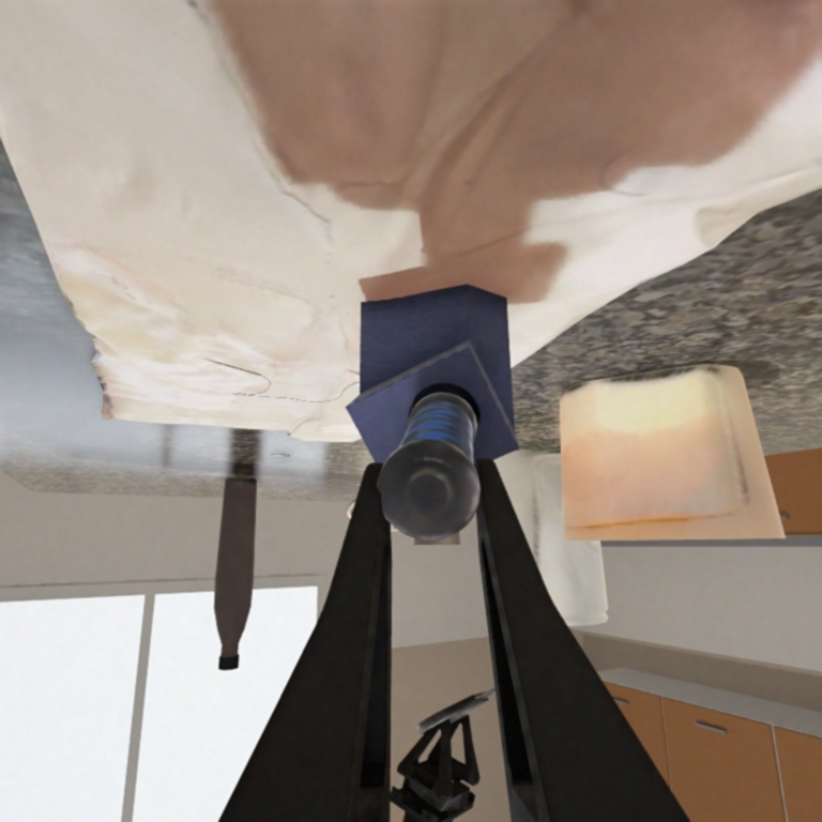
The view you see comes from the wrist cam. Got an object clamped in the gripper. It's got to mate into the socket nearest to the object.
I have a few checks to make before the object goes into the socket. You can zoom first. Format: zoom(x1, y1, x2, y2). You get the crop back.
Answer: zoom(370, 300, 610, 540)
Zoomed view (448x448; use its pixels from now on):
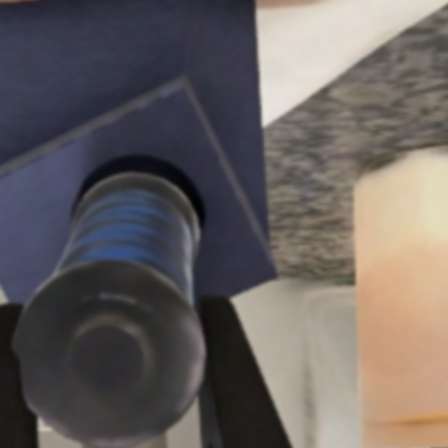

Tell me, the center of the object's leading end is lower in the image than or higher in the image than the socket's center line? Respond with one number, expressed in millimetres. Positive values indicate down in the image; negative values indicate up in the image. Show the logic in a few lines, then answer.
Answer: Leading end at (135, 233), socket at (137, 221)
Gap along the axis ≈ 17.1 mm
Pushed straight in, it lands at (141, 209)
Its miss has a component of 11.4 px up in the image
Scale that way ≈ 5.43 px/mm
Offset = 11.4 / 5.43 = 2.1 mm
Answer: -2.1

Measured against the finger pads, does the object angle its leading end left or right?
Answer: right

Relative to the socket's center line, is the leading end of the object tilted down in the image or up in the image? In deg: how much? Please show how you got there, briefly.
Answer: Leading end at (135, 233)
50 mm back along its center line: (112, 335)
If it were straight, that would be at (106, 343)
The difference has a component of 8.1 px up in the image
At about 8.35 px/mm, that's 8.1 / 8.35 = 1.0 mm
Its back end leans asin(1.0 / 50) = 1° that way, so its leading end points down in the image
Answer: down, 1 degree

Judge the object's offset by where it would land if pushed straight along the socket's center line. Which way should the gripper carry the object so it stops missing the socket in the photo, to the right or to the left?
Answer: It should carry it to the left.

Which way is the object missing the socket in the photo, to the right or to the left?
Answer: It's missing it to the right.
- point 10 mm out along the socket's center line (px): (133, 235)
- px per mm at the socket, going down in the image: 5.4
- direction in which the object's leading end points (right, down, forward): [0.11, -0.20, 0.97]
